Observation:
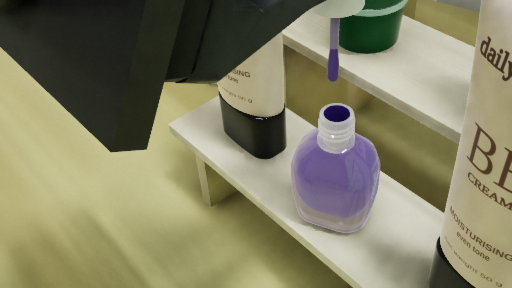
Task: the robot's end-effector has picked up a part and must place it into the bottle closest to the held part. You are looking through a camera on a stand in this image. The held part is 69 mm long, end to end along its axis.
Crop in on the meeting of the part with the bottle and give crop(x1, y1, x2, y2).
crop(220, 0, 390, 170)
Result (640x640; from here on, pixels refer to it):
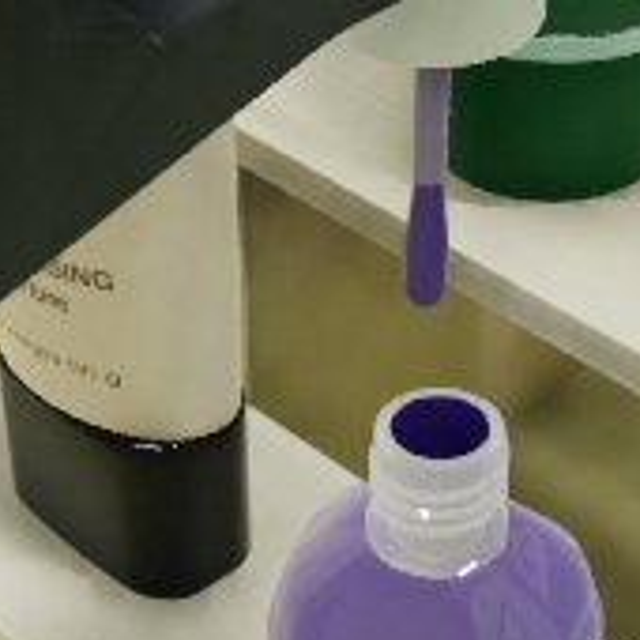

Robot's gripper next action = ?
It's lined up and straight, so guide it straight in.

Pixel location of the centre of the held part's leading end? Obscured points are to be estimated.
(424, 298)

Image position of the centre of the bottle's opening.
(439, 426)

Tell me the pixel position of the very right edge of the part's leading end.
(447, 298)

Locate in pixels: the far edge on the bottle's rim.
(440, 394)

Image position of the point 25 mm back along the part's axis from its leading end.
(433, 43)

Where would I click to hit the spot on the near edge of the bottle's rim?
(439, 458)

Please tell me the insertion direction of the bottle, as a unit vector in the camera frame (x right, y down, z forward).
[0.07, 0.73, 0.68]

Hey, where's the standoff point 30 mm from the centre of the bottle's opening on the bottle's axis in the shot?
(448, 150)

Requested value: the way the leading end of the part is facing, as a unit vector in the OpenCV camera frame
[0.06, 0.74, 0.67]

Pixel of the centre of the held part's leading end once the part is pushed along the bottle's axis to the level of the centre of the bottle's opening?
(421, 430)
